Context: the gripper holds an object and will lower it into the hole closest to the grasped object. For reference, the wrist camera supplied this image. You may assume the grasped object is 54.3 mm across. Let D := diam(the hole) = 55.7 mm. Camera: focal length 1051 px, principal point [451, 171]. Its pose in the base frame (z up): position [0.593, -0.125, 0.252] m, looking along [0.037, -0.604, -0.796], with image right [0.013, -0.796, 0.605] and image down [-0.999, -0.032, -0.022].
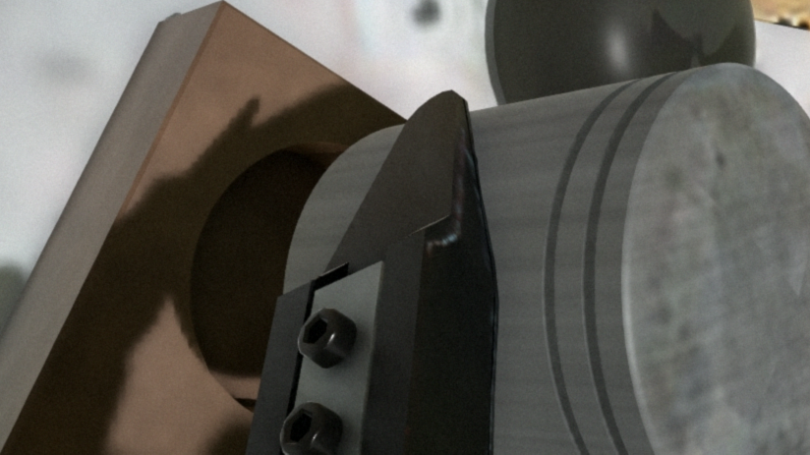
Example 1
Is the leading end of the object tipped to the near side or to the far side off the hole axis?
near side
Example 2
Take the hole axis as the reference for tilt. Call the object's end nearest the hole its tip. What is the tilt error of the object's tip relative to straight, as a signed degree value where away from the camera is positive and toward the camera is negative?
-8°
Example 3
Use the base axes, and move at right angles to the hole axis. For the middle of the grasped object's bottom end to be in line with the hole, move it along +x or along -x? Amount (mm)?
1 mm -x
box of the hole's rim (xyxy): [189, 141, 438, 427]
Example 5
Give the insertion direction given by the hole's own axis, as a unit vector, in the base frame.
[0.00, 0.00, -1.00]
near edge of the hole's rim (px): [190, 266]
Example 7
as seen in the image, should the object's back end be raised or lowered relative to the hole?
it should be lowered.
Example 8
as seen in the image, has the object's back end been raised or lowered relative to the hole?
it's been raised.
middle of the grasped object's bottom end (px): [430, 304]
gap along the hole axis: 52 mm
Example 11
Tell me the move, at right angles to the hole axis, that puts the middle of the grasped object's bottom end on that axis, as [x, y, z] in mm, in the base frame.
[-0.6, -12.2, 0.0]
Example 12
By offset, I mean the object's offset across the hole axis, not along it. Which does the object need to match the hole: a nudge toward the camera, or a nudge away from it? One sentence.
It needs a nudge away from the camera.
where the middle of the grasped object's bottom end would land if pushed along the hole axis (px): [267, 282]
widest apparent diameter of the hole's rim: 287 px
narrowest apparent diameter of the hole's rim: 246 px
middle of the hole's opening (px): [324, 283]
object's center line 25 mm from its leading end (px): [562, 301]
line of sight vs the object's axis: 45 deg
